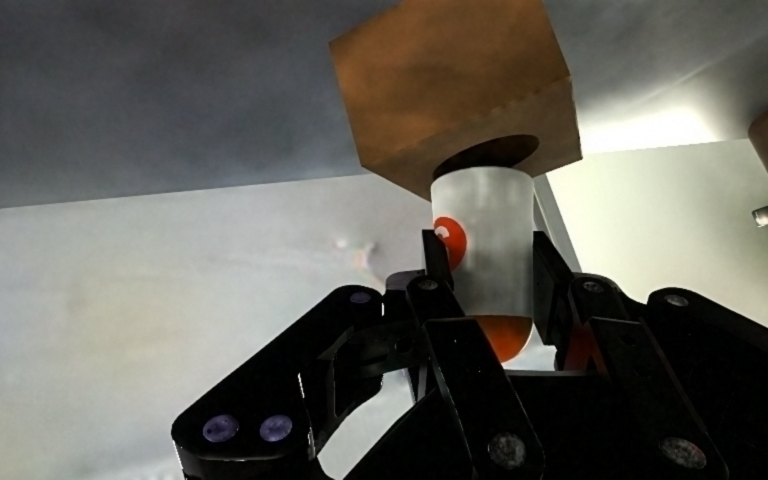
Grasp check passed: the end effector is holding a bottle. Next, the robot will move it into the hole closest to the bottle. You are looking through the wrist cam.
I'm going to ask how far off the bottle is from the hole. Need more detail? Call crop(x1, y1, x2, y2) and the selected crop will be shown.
crop(340, 70, 620, 350)
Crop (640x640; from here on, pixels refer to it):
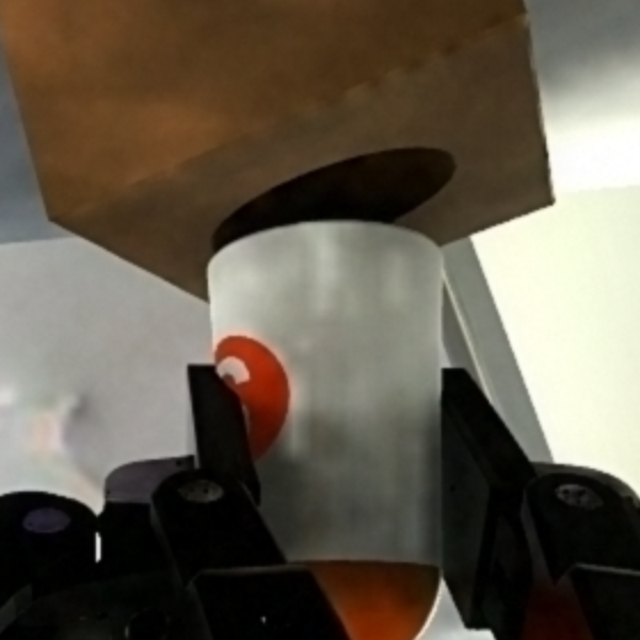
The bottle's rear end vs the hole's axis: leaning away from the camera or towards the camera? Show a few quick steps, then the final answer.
If it were straight, the bottle would be seen about 75° from end-on
It's seen about 69° from end-on
Its rear end leans 75 - 69 = 6° towards the camera, so its leading end points away from the camera
Answer: towards
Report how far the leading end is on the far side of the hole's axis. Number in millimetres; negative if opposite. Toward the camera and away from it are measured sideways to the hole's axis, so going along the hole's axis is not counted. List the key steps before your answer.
Leading end at (322, 263), hole at (331, 209)
Gap along the axis ≈ 4.9 mm
Pushed straight in, it lands at (312, 234)
Its miss has a component of 17.4 px away from the camera
Scale that way ≈ 2.01 px/mm
Offset = 17.4 / 2.01 = 8.7 mm
Answer: 8.7
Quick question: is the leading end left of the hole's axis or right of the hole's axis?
left
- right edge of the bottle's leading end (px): (442, 252)
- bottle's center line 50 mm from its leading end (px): (335, 599)
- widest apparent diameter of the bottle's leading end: 235 px
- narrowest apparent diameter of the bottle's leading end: 82 px
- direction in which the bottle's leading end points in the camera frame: [0.01, -0.97, 0.25]
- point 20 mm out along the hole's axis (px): (374, 338)
